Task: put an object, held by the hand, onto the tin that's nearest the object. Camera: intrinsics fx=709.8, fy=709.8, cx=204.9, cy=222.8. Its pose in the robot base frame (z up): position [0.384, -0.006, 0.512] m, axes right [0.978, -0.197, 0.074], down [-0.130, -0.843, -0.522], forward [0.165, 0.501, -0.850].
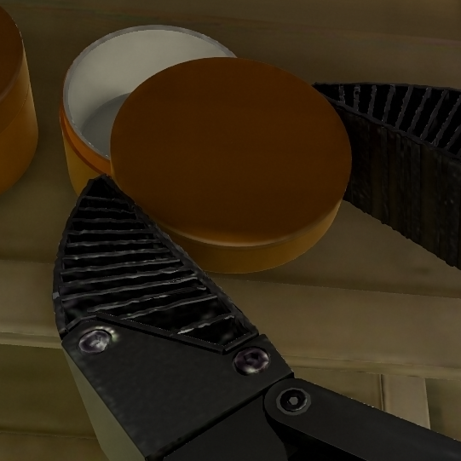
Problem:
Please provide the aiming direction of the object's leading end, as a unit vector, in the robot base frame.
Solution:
[0.01, -0.02, -1.00]

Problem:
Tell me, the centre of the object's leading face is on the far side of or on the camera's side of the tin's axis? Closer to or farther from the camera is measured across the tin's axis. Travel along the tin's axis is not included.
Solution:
Camera's side

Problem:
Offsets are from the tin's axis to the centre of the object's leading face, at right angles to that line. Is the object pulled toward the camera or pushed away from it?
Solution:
pulled

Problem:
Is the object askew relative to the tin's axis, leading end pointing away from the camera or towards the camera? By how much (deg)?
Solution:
1 degree towards

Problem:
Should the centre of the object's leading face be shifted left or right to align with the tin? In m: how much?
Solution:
0.0178 m left

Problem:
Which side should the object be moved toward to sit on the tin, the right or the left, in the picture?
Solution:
left

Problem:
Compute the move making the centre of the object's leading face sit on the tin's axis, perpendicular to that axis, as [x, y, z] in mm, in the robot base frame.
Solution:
[-9.9, 32.2, 0.0]

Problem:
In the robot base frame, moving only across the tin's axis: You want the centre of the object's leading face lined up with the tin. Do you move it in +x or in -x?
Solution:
-x

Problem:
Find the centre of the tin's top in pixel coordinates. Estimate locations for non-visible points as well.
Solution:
(160, 92)

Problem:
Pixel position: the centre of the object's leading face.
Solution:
(227, 173)

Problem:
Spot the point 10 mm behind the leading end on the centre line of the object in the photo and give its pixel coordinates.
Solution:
(231, 145)

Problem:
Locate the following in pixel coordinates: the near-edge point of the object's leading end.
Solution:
(221, 273)

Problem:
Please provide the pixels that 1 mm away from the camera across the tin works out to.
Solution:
3.0

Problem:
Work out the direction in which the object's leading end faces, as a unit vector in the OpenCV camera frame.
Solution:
[-0.06, 0.54, 0.84]

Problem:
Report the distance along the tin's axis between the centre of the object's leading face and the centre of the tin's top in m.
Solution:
0.0072 m

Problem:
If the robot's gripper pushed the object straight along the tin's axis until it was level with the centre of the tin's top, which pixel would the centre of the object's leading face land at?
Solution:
(224, 191)

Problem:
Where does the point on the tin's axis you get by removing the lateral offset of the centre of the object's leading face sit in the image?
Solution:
(160, 72)
